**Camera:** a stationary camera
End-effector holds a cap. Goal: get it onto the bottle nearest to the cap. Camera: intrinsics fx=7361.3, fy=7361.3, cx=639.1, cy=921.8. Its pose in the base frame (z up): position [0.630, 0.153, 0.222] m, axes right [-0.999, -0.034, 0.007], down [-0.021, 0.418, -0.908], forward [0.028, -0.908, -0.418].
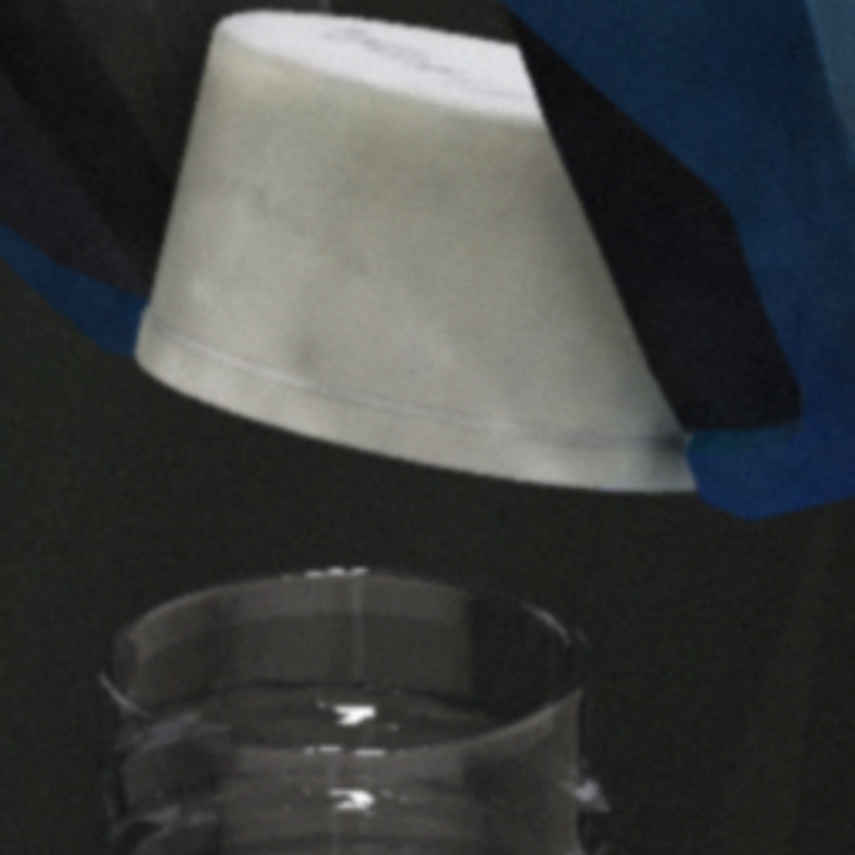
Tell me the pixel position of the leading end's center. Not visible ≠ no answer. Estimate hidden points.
[432, 414]
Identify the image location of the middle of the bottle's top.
[344, 653]
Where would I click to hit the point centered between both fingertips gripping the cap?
[548, 279]
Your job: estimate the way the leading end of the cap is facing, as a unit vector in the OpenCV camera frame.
[-0.20, 0.95, 0.22]
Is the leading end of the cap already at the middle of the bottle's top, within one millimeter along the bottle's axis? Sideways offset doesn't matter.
No
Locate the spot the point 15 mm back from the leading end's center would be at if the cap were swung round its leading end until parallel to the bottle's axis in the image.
[431, 203]
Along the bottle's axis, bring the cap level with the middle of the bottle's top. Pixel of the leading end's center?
[433, 630]
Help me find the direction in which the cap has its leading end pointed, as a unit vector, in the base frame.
[0.19, 0.20, -0.96]
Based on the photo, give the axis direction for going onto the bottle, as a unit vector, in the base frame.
[0.00, 0.00, -1.00]
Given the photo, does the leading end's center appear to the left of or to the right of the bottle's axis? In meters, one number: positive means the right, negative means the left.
+0.0060
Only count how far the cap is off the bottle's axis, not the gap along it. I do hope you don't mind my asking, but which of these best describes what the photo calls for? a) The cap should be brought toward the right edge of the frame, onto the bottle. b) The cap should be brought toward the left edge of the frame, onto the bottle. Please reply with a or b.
b
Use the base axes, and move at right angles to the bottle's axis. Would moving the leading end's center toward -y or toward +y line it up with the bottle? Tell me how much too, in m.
0.0045 m +y
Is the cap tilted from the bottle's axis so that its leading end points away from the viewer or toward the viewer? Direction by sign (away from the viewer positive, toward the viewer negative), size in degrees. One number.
-11
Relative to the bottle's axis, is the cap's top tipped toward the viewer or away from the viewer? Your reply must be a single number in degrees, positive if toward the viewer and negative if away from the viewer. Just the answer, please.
-11
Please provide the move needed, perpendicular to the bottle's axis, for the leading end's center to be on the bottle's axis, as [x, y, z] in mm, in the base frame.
[5.8, 4.5, 0.0]
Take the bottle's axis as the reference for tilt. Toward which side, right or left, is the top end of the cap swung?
right
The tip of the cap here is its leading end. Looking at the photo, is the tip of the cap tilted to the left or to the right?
To the left.
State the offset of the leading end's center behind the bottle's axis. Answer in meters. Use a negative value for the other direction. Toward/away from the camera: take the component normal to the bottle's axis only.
+0.0041
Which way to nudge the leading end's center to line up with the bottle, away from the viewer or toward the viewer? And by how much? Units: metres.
0.0041 m toward
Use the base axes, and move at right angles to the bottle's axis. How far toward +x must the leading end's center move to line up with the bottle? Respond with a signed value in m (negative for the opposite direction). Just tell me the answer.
+0.0058
